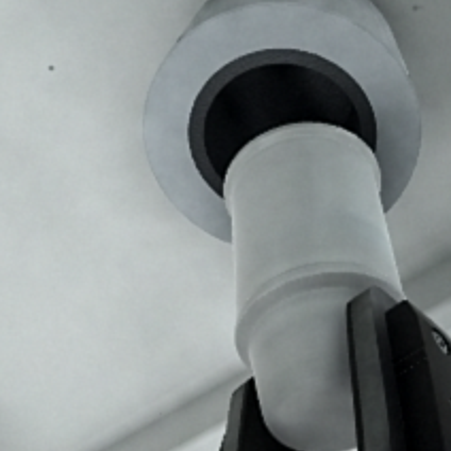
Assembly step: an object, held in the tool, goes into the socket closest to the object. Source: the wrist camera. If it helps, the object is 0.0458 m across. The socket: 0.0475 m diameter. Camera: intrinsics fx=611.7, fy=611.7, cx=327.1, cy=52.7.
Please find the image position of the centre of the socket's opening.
(282, 137)
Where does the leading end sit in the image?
(302, 185)
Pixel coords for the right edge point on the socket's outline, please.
(361, 143)
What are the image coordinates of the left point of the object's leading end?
(224, 186)
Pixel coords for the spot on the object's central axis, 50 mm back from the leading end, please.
(324, 335)
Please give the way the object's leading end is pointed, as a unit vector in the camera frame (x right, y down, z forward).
[-0.13, -0.49, 0.86]
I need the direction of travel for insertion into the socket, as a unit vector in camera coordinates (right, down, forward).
[-0.02, -0.32, 0.95]
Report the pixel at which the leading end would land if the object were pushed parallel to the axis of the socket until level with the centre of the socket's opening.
(303, 171)
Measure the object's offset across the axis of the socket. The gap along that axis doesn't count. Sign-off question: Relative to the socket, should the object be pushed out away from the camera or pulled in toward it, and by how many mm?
In toward the camera, 11 mm
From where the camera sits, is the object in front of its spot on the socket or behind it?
behind
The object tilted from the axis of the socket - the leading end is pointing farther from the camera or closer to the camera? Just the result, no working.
Closer
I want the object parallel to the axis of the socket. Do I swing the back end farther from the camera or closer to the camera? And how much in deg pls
Closer, 10 degrees
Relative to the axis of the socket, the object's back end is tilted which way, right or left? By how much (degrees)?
Right, 8 degrees
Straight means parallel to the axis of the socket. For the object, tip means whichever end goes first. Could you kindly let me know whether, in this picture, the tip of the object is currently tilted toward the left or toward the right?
The tip is tilted toward the left.
